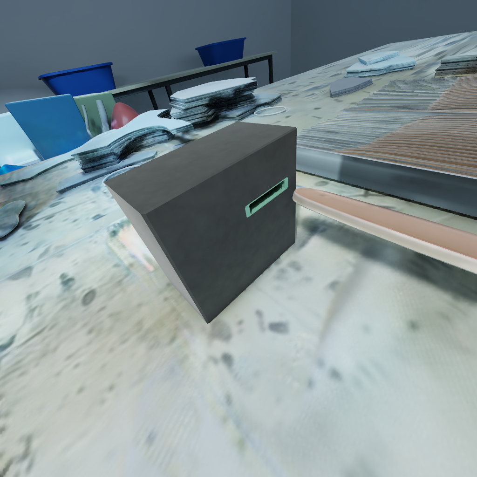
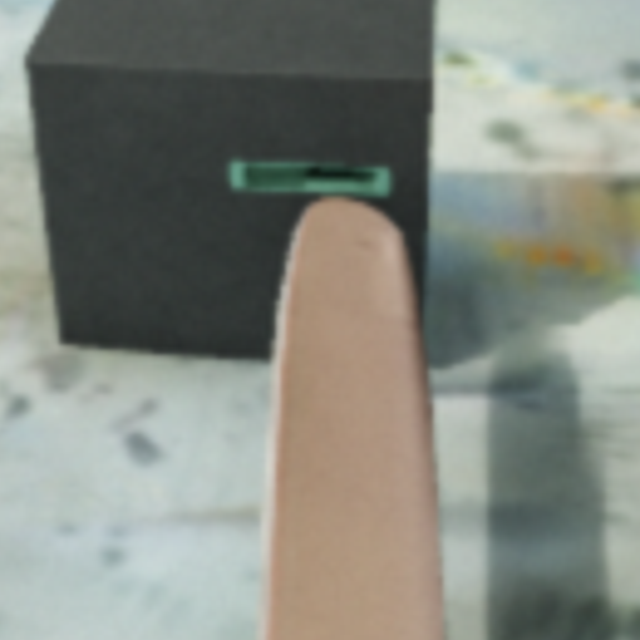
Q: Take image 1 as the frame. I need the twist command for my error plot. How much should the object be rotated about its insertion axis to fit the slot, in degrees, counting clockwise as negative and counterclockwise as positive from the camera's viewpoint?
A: 21°
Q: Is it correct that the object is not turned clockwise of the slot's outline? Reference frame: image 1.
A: No
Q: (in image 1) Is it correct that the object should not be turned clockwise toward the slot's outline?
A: Yes
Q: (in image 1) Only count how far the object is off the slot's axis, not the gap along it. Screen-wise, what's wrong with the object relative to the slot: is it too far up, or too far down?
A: It's too far up on the screen.
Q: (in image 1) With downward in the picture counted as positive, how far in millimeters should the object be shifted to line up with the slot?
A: +4.7 mm
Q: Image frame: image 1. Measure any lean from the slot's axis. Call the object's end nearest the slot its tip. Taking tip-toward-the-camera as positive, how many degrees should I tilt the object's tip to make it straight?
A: -7 degrees
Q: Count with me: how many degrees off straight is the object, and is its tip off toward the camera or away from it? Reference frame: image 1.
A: 7 degrees, toward the camera.
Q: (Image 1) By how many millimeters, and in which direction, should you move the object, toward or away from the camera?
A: 5.1 mm toward the camera
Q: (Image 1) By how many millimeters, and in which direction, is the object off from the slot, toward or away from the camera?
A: 5.1 mm away from the camera
